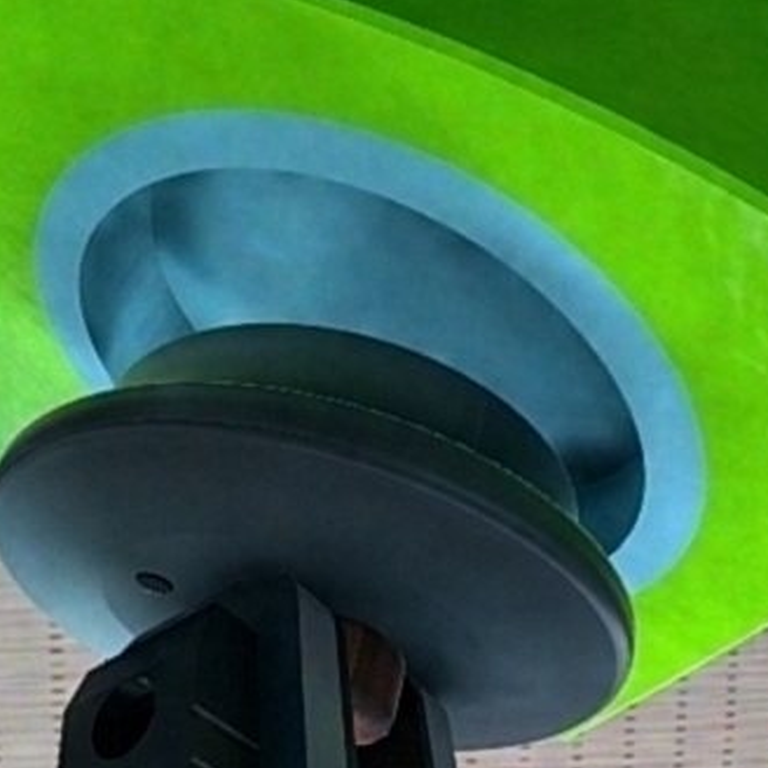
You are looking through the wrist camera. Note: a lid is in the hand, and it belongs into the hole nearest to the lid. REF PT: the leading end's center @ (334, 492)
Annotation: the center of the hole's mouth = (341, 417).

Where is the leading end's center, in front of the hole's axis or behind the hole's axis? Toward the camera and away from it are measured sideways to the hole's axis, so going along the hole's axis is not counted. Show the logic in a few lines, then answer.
Leading end at (334, 492), hole at (341, 417)
Gap along the axis ≈ 7.0 mm
Pushed straight in, it lands at (362, 439)
Its miss has a component of 10.2 px away from the viewer
Scale that way ≈ 5.0 px/mm
Offset = 10.2 / 5.0 = 2.0 mm
So: behind
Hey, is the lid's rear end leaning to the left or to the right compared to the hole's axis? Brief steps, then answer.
Leading end at (334, 492)
10 mm back along its center line: (309, 577)
If it were straight, that would be at (291, 574)
The difference has a component of 17.3 px to the right
At about 10.36 px/mm, that's 17.3 / 10.36 = 1.7 mm
Its rear end leans asin(1.7 / 10) = 10° that way, so its leading end points to the left
So: right
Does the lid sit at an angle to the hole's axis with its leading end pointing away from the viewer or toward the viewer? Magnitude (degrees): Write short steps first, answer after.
If it were straight, the lid would be seen about 63° from end-on
It's seen about 58° from end-on
Its rear end leans 63 - 58 = 5° toward the viewer, so its leading end points away from the viewer
So: away, 5 deg
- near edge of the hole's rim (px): (444, 224)
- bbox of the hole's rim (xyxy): [79, 169, 643, 588]
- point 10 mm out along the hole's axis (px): (299, 493)
